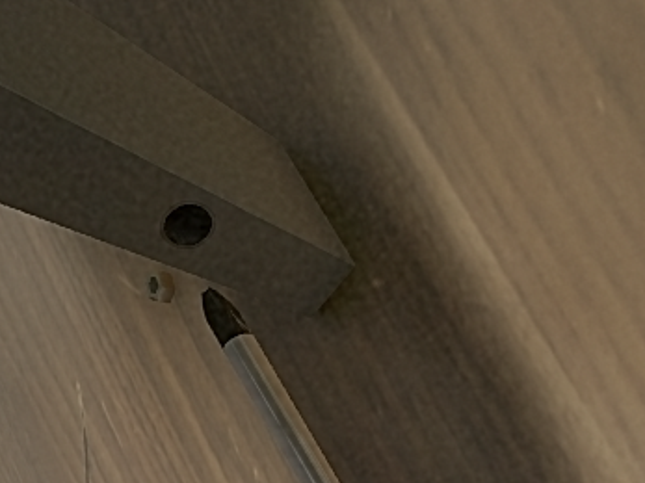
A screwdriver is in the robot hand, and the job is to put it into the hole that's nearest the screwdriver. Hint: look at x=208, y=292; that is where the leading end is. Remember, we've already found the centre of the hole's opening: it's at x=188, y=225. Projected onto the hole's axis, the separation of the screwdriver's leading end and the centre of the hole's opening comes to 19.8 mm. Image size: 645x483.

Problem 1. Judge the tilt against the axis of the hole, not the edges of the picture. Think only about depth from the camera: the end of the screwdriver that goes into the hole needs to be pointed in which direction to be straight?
Away from the camera
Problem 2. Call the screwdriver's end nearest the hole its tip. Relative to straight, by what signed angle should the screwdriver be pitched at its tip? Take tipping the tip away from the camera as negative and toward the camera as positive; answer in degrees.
-9°
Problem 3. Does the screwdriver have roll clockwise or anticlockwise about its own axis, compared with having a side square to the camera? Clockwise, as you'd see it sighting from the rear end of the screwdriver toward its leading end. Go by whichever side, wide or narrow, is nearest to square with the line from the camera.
Anticlockwise
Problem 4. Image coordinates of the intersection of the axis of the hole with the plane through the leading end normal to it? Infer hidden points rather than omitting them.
x=233, y=305
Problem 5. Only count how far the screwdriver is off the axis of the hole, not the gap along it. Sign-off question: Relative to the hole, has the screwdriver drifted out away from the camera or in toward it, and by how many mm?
In toward the camera, 5.6 mm
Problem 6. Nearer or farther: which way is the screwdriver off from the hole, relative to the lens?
Nearer
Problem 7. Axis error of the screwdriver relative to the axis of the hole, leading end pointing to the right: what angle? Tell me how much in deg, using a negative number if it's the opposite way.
-1
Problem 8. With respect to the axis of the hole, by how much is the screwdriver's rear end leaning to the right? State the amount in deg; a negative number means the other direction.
1
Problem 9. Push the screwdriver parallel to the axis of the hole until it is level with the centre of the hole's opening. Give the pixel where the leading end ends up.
x=162, y=209
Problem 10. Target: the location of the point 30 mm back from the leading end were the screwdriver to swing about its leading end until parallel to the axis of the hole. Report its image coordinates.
x=283, y=427
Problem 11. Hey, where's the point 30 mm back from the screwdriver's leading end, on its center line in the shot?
x=292, y=436
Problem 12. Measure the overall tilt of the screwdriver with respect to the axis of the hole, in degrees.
9 degrees
